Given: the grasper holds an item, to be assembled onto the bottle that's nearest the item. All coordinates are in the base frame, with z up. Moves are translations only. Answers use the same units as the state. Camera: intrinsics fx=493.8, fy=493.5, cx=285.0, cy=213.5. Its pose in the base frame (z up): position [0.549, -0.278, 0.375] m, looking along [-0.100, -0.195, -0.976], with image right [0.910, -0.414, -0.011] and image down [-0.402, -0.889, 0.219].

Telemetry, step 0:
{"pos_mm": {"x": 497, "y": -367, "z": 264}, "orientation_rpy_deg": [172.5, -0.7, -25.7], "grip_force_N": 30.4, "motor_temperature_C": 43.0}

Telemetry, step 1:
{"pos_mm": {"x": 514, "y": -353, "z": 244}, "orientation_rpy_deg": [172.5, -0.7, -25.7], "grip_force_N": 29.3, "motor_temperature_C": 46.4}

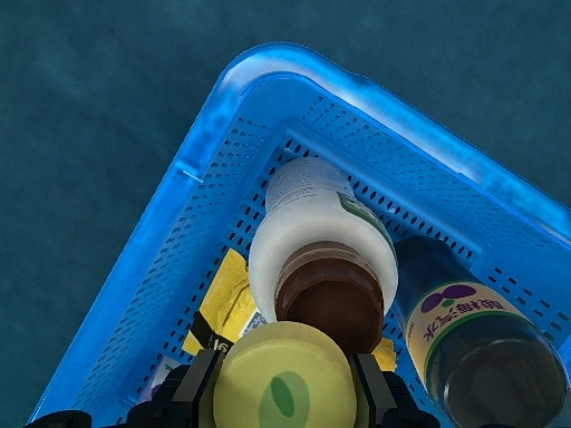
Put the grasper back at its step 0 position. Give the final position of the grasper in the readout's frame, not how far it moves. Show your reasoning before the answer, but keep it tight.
Now at {"x": 514, "y": -353, "z": 244}
Move by {"x": -17, "y": -14, "z": 20}
x: 514 - 17 = 497
y: -353 - 14 = -367
z: 244 + 20 = 264
So: {"x": 497, "y": -367, "z": 264}
